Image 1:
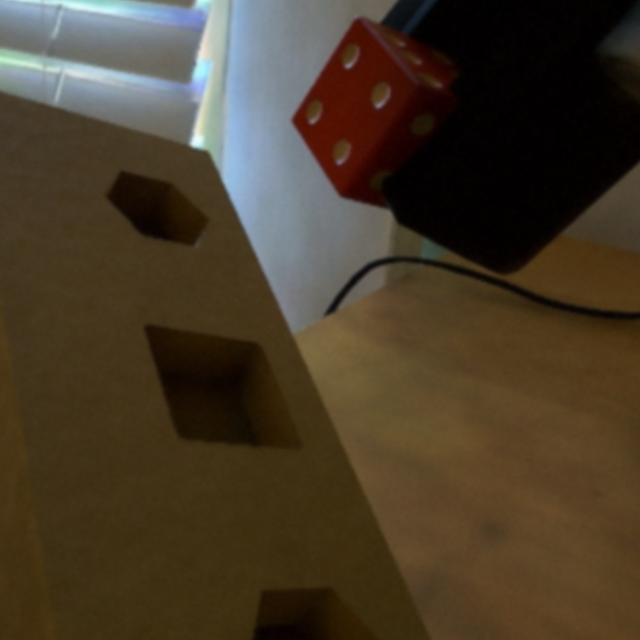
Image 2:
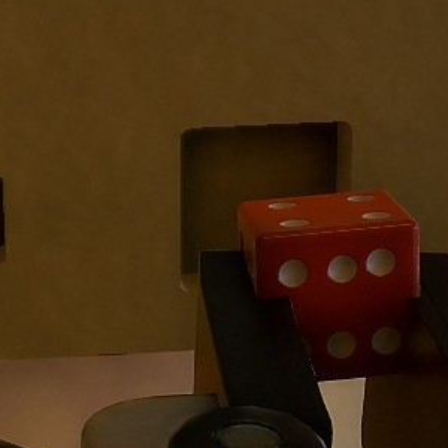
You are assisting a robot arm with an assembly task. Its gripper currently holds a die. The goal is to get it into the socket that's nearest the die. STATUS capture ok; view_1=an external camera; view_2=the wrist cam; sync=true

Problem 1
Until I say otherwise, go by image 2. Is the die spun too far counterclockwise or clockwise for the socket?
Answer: Counterclockwise
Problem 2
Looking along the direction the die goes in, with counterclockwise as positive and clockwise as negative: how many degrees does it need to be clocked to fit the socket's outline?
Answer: -3°
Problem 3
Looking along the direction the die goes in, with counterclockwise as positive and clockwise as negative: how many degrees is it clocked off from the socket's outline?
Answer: 3°
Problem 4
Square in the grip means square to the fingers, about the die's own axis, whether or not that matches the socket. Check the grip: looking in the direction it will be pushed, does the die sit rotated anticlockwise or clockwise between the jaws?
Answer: It sits rotated anticlockwise between the jaws.
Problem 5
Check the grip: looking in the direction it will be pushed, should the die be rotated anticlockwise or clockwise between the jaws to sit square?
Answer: It should be rotated clockwise between the jaws.
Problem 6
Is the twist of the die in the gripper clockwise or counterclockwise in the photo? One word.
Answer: counterclockwise
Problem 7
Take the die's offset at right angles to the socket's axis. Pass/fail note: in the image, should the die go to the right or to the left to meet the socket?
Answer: To the right
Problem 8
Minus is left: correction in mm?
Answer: 1.5 mm
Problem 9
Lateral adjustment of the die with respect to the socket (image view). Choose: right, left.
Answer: Right
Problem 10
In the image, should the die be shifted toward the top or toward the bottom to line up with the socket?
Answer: Toward the bottom
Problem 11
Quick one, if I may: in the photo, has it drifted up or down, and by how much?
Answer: Up, 2.7 mm
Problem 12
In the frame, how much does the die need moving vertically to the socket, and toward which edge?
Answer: 2.7 mm, toward the bottom edge
